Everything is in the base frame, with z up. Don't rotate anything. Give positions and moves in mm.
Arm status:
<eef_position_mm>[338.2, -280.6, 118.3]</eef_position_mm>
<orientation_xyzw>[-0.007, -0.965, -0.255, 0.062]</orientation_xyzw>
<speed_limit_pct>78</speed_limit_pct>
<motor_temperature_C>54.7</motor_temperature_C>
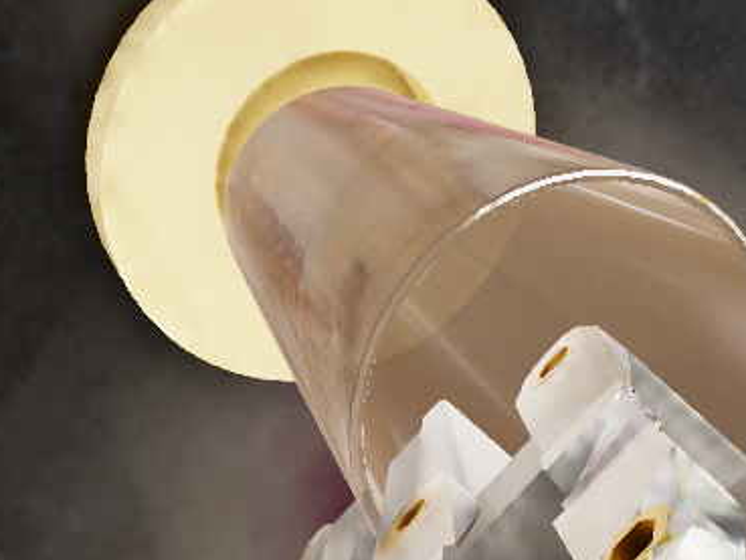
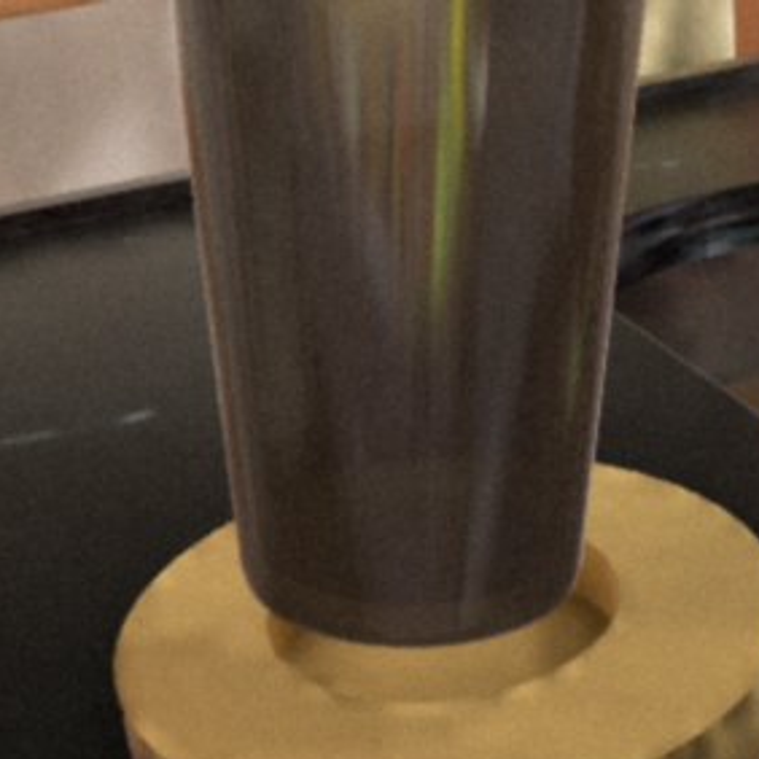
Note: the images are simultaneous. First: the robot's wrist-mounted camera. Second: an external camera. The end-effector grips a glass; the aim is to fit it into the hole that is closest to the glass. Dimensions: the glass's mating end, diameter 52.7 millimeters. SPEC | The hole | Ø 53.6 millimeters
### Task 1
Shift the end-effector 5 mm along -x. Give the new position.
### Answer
[333.2, -280.6, 118.3]
